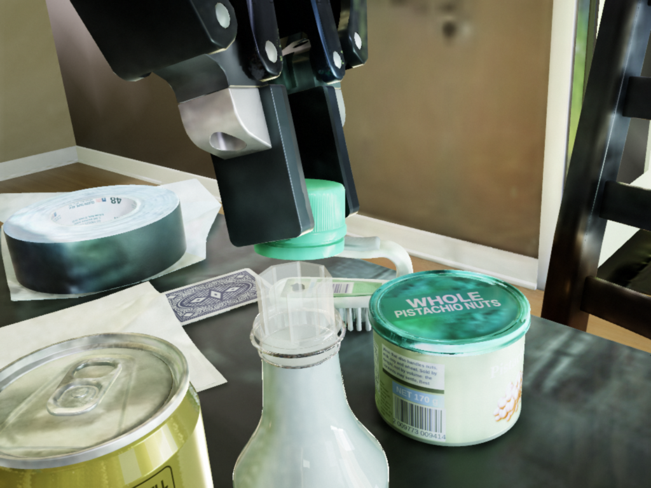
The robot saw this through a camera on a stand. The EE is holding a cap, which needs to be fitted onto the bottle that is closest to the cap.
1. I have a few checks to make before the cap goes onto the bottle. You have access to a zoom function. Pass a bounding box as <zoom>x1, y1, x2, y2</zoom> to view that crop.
<zoom>230, 180, 390, 340</zoom>
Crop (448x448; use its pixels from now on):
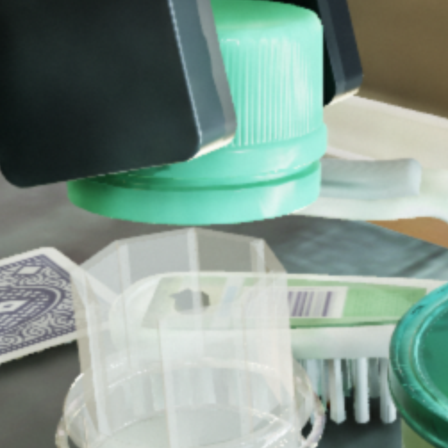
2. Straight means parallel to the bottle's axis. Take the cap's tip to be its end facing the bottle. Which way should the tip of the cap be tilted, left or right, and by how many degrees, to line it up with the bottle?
Right, 4 degrees
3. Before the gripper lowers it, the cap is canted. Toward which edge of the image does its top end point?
Right
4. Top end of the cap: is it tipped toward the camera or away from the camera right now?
away
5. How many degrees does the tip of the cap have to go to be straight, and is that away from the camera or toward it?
9°, away from the camera
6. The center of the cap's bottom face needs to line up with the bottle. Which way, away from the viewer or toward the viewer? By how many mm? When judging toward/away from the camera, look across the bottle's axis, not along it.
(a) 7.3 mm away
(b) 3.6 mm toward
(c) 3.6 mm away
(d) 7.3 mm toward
d
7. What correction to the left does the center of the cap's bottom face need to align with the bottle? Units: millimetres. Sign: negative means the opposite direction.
2.3
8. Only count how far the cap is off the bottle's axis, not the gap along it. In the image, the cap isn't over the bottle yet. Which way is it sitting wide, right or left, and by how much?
Right, 2.3 mm
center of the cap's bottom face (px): (193, 193)
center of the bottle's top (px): (177, 271)
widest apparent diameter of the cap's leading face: 251 px
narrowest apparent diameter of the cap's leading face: 60 px
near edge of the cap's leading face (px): (198, 225)
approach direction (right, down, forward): [0.06, 0.92, 0.38]
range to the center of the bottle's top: 17.8 cm
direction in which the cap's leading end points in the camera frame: [0.00, 0.97, 0.23]
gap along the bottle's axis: 4.9 mm
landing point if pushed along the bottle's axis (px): (197, 239)
